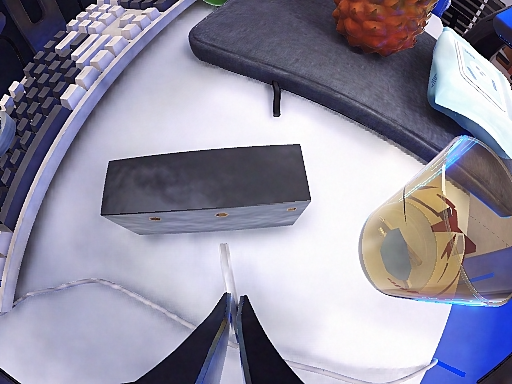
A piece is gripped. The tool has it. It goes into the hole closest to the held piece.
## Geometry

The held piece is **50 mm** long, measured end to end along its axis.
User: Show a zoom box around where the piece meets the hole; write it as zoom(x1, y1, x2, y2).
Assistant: zoom(170, 190, 290, 310)
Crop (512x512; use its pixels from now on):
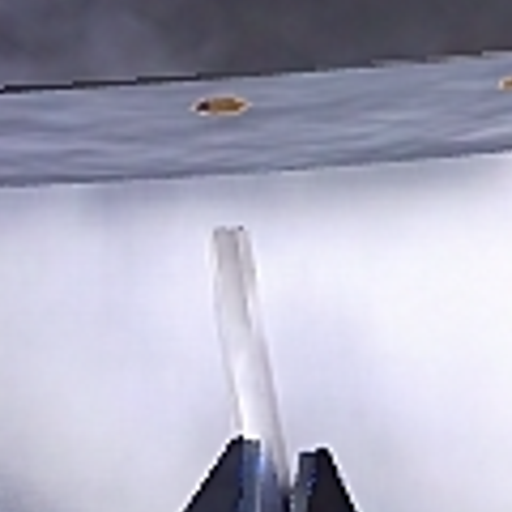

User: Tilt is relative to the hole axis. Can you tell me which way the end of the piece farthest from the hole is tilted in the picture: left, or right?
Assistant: Right

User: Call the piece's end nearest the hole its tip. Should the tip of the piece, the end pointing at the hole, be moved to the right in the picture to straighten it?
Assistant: Yes

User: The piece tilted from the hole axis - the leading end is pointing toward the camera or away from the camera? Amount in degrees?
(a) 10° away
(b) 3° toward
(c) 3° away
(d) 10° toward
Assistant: a

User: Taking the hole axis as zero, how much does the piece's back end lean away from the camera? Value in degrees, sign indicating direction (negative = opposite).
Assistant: -10

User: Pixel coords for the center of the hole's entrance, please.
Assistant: [220, 106]

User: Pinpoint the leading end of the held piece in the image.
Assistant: [226, 233]

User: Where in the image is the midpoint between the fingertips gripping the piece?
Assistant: [268, 459]

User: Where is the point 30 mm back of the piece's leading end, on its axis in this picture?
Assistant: [267, 481]

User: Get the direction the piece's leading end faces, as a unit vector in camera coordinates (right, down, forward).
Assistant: [-0.19, -0.85, 0.50]

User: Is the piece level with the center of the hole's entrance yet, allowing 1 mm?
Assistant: no

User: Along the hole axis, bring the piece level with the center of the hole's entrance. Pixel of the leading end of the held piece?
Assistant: [220, 120]

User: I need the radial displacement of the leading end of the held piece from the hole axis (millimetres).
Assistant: 6 mm

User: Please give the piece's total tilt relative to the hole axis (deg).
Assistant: 11°
